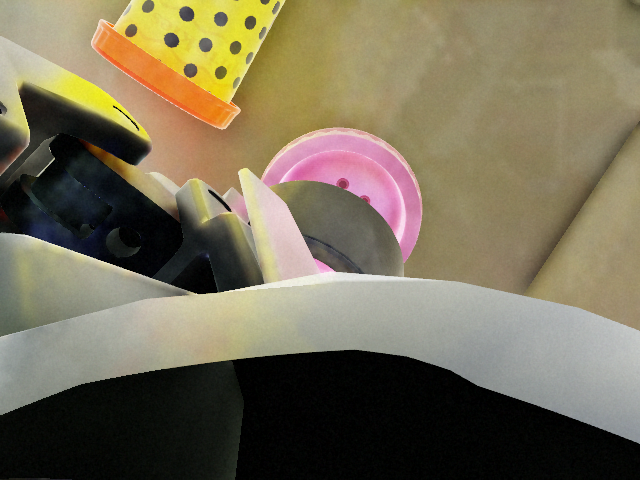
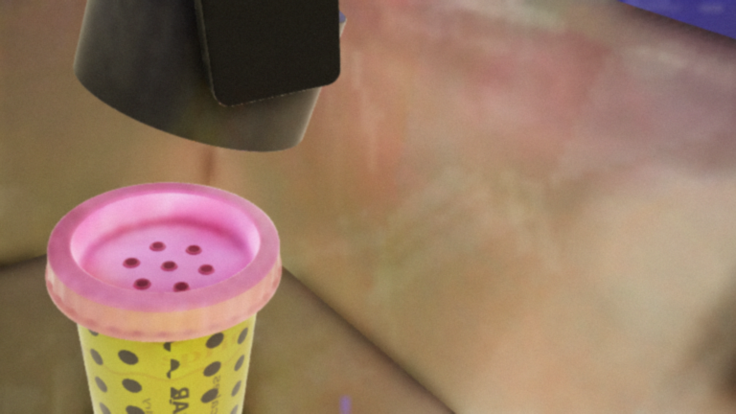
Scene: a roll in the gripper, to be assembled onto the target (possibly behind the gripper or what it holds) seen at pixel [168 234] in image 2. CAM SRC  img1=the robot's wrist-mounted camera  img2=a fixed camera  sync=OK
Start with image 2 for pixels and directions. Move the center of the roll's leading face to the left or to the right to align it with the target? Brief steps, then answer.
Leading end at (194, 99), target at (168, 234)
Gap along the axis ≈ 33.0 mm
Pushed straight on, it lands at (193, 235)
Its miss has a component of 24.5 px to the right
Scale that way ≈ 4.61 px/mm
Offset = 24.5 / 4.61 = 5.3 mm
Answer: left
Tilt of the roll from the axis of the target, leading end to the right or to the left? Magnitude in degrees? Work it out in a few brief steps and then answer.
Leading end at (194, 99)
10 mm back along its center line: (208, 53)
If it were straight, that would be at (195, 51)
The difference has a component of 13.6 px to the right
At about 5.3 px/mm, that's 13.6 / 5.3 = 2.6 mm
Its tail end leans asin(2.6 / 10) = 15° that way, so its leading end points to the left
Answer: left, 15°
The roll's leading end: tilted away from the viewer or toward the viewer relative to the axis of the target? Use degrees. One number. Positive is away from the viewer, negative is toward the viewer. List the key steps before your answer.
Leading end at (194, 99)
10 mm back along its center line: (208, 53)
If it were straight, that would be at (195, 51)
The difference has a component of 0.9 px away from the viewer
At about 1.72 px/mm, that's 0.9 / 1.72 = 0.5 mm
Its tail end leans asin(0.5 / 10) = 3° that way, so its leading end points toward the viewer
Answer: -3
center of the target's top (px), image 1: (337, 218)
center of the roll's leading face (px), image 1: (313, 262)
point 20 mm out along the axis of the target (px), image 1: (334, 238)
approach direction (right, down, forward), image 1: [0.06, -0.30, 0.95]
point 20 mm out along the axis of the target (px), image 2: (167, 155)
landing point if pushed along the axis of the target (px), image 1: (321, 225)
